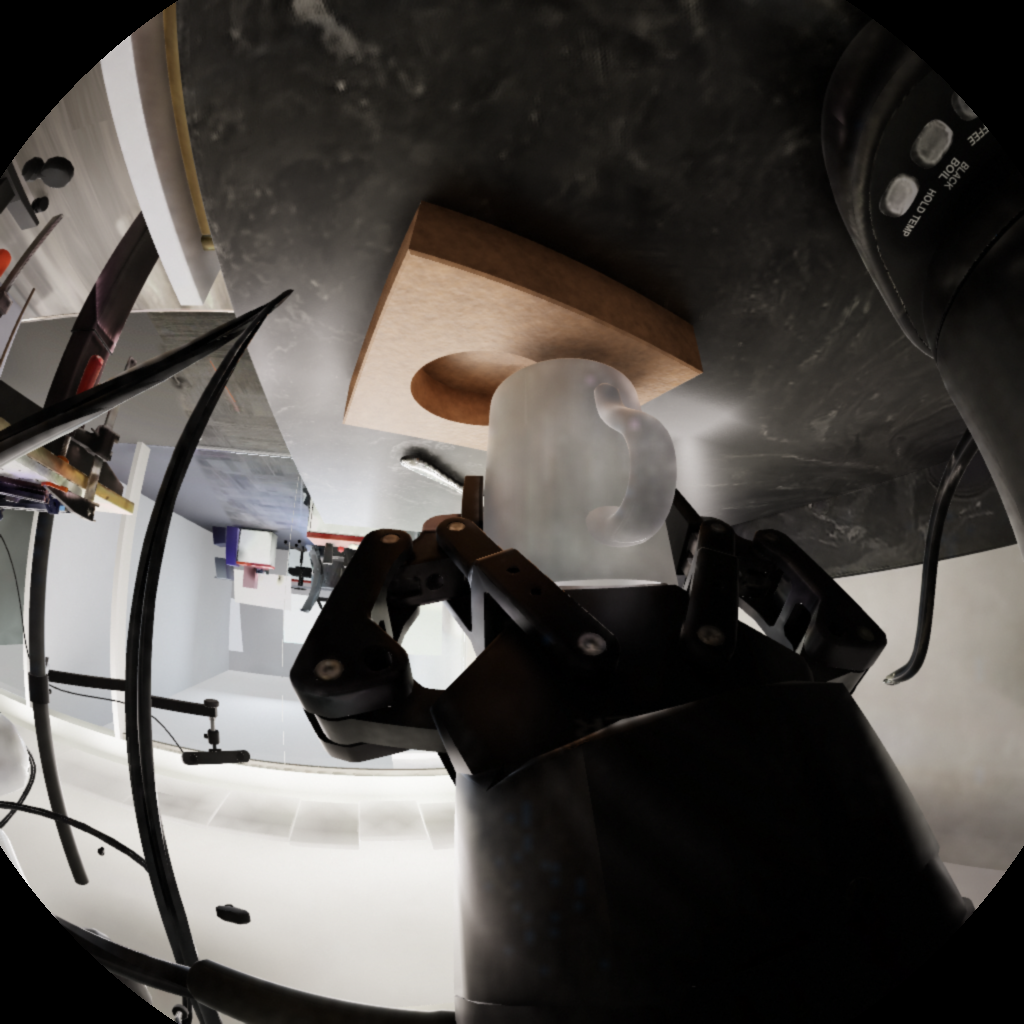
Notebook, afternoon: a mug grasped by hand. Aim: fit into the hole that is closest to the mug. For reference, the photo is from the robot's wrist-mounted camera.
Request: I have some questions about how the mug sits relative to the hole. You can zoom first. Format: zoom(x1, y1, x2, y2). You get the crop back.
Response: zoom(280, 220, 770, 710)
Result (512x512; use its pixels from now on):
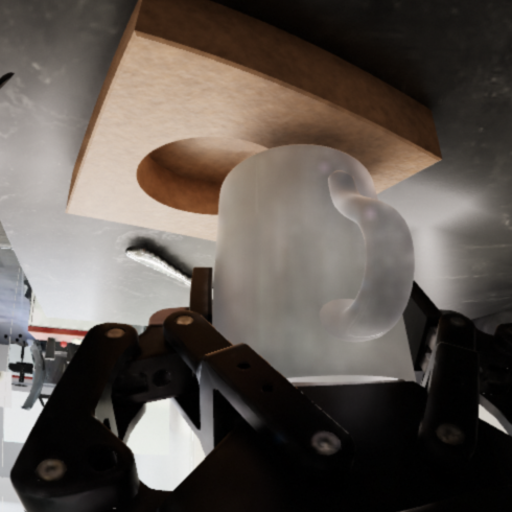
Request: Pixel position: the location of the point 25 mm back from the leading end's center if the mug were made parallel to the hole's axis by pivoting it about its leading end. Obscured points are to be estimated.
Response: (298,248)
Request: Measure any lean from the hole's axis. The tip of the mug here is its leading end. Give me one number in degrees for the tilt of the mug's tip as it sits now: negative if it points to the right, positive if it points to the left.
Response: +2°
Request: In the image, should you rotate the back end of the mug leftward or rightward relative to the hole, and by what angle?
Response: Leftward, 2°
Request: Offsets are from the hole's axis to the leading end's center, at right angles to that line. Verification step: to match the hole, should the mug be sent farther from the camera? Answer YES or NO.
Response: YES
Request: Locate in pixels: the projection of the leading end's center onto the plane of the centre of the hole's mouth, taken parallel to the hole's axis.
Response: (296,171)
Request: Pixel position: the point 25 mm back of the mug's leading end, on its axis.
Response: (301,244)
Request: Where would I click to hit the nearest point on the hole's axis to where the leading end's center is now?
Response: (214,202)
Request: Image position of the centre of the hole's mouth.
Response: (215,181)
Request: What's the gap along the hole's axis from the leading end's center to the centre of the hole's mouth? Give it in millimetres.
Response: 10.5 mm
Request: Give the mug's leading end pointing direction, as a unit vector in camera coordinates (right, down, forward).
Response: [-0.01, -0.93, 0.37]
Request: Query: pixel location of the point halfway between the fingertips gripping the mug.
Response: (298,284)
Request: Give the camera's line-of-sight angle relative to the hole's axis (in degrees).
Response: 61°
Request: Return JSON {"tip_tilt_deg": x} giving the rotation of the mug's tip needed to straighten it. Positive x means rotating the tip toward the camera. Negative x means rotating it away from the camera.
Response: {"tip_tilt_deg": 8}
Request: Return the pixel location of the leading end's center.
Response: (297,192)
